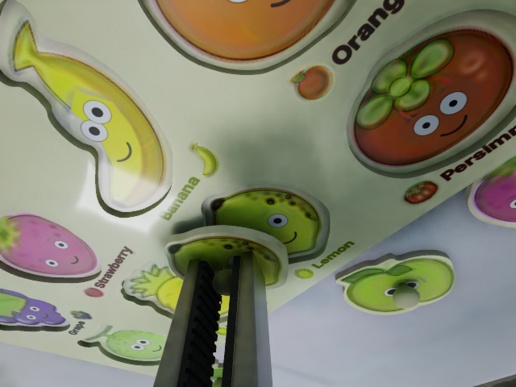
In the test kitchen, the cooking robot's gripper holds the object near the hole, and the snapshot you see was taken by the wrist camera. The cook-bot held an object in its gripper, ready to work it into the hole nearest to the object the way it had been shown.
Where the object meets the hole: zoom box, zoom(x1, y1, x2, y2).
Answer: zoom(20, 80, 320, 380)
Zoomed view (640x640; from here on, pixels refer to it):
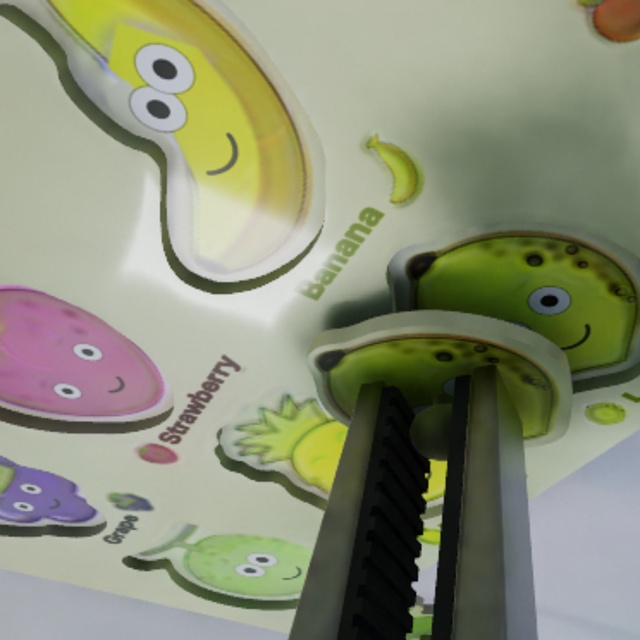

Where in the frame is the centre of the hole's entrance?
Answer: (526, 318)

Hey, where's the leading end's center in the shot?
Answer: (446, 384)

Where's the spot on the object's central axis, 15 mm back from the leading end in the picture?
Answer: (442, 455)

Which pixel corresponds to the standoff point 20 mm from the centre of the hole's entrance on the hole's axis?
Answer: (529, 407)

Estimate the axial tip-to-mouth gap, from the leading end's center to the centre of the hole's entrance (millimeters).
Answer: 5.5 mm

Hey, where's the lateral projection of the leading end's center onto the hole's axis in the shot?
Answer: (527, 340)

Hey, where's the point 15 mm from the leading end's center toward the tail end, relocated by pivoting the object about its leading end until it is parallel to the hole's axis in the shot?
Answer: (442, 452)

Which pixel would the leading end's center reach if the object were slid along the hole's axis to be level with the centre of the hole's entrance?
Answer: (448, 362)

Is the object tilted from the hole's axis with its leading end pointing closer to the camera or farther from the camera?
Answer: Closer

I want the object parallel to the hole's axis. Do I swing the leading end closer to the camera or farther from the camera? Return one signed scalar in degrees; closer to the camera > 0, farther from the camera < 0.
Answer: -4.9

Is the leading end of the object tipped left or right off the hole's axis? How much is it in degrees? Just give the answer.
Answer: Right, 0.1°

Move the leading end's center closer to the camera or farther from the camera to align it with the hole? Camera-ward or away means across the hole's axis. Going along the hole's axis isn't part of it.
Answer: Closer

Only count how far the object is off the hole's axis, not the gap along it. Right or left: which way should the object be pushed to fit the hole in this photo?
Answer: It should be pushed to the right.

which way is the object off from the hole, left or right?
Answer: left
